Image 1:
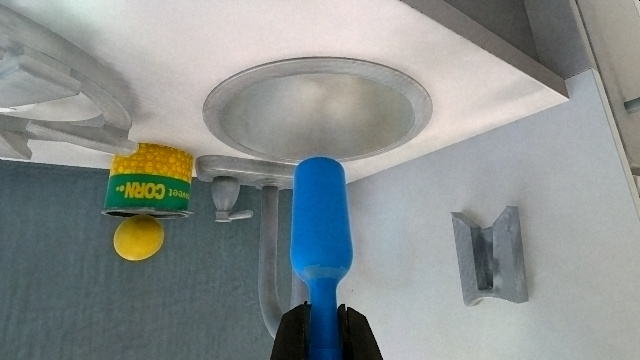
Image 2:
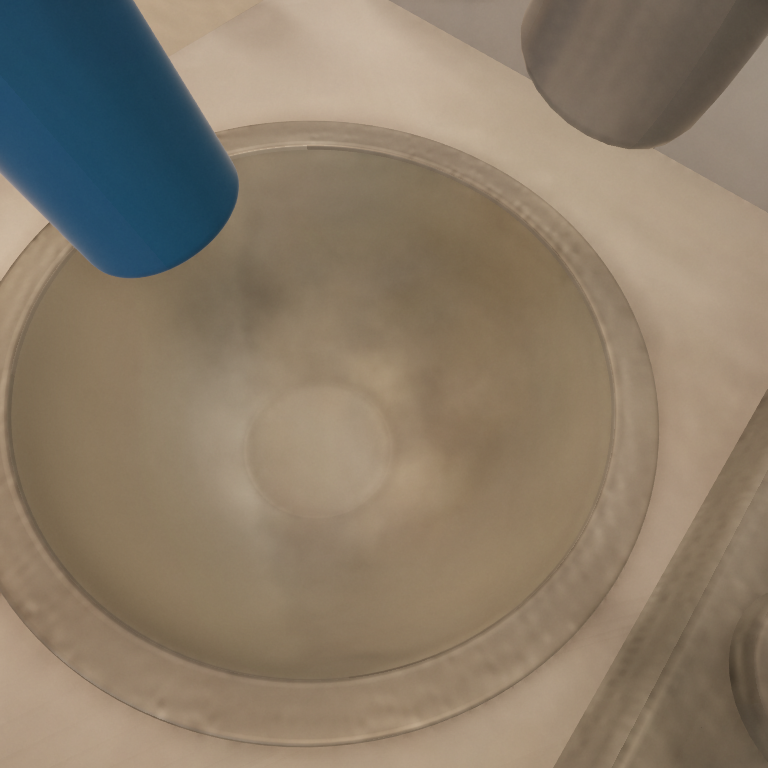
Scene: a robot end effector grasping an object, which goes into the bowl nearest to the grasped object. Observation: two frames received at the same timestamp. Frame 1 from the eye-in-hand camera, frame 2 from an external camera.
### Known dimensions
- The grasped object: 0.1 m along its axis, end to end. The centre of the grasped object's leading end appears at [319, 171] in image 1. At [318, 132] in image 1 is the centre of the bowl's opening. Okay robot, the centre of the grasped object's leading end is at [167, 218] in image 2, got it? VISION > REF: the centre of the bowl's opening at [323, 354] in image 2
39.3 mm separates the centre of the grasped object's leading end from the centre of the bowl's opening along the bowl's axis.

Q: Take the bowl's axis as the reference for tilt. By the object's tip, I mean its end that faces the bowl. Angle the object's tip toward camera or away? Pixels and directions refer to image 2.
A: away
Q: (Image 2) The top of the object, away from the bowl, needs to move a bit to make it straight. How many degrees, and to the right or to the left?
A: 20° to the right
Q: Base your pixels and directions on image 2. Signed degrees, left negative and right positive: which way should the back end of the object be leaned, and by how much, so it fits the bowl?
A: +20°
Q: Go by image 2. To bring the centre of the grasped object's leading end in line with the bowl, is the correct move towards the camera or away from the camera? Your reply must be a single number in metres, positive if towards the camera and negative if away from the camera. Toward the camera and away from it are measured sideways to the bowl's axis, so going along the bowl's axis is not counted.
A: +0.0115
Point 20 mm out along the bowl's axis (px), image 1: [318, 157]
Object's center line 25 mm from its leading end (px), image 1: [320, 205]
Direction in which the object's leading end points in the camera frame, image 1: [-0.03, -0.81, 0.58]
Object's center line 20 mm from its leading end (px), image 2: [97, 129]
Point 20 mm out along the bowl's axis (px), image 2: [323, 307]
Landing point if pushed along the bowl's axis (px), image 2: [203, 331]
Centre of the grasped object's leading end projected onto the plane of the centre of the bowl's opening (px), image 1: [317, 114]
